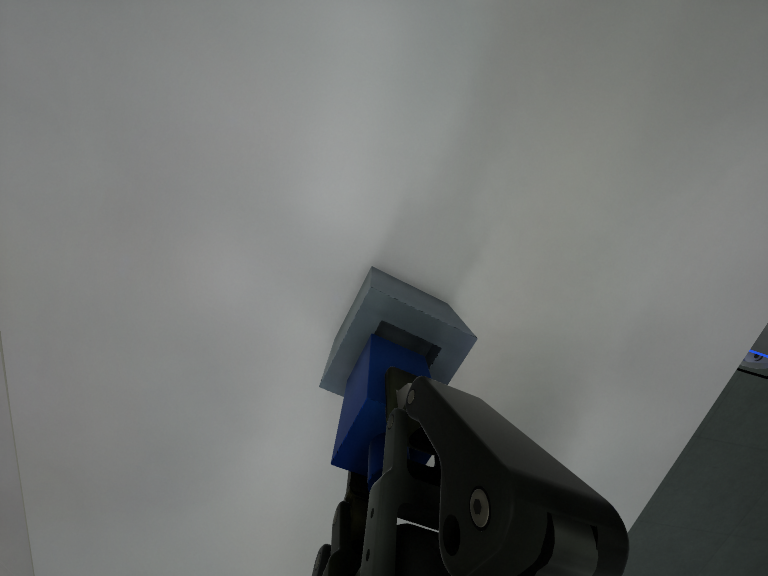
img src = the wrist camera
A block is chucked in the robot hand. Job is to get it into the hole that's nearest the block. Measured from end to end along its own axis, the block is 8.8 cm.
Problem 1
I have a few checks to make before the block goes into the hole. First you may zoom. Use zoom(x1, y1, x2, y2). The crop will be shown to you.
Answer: zoom(300, 260, 500, 460)
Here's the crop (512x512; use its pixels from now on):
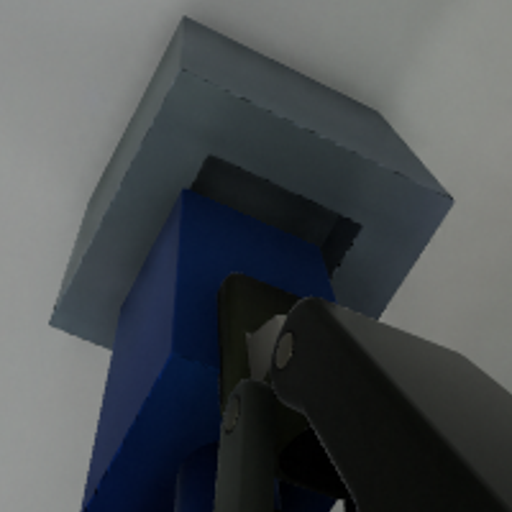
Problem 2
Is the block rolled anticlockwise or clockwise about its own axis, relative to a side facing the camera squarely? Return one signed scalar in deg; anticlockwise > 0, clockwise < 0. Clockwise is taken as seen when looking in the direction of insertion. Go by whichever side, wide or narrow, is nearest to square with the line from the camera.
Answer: -28
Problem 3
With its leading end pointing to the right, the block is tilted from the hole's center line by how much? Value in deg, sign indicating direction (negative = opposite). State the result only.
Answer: +1
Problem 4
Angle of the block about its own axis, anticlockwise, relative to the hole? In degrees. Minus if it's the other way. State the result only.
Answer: +1
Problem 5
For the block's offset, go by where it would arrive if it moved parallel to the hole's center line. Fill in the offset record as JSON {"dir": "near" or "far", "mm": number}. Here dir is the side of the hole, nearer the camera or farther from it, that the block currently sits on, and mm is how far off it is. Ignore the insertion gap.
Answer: {"dir": "far", "mm": 4.0}
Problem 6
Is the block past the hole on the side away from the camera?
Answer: Yes
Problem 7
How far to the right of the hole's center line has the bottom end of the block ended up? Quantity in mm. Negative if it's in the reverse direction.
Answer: -8.7
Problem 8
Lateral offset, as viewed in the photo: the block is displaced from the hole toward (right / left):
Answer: Left
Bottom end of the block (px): (218, 278)
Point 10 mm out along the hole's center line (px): (249, 280)
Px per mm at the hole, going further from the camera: 3.0
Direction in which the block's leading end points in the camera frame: [-0.02, -0.27, 0.96]
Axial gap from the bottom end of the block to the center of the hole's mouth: 0.7 mm
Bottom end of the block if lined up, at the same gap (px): (246, 262)
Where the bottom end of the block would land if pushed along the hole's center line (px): (218, 276)
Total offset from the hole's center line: 9.6 mm
